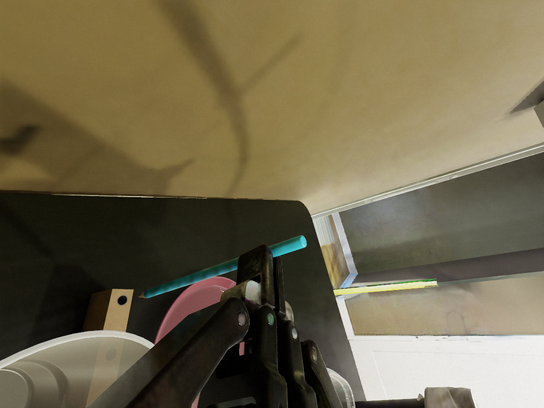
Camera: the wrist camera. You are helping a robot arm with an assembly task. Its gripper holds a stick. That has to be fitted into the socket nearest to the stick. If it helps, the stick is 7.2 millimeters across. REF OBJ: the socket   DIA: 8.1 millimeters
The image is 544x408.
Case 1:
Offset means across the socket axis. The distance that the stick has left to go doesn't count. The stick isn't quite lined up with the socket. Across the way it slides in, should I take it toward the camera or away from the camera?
toward

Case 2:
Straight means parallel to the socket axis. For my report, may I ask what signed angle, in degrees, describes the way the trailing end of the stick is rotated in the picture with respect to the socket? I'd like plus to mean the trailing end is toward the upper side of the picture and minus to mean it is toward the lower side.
+4°

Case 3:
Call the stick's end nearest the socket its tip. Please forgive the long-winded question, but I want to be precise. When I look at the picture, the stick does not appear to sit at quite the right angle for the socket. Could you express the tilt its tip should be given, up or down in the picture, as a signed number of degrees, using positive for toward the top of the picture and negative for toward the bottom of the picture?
+4°
